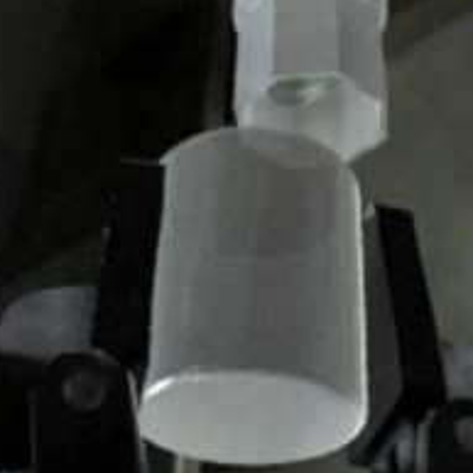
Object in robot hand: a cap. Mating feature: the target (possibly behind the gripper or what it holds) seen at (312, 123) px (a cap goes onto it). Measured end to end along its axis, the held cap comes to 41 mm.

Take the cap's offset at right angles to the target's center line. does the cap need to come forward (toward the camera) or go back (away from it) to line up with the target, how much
back, 3.1 mm

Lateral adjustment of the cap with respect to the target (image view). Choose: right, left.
Right

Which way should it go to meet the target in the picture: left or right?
Right

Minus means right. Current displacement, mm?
10.3 mm

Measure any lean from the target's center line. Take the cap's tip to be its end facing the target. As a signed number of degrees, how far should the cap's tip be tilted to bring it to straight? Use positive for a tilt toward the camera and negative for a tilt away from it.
+6.6°

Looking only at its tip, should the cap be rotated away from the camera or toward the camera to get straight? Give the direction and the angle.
Toward the camera, 6.6°
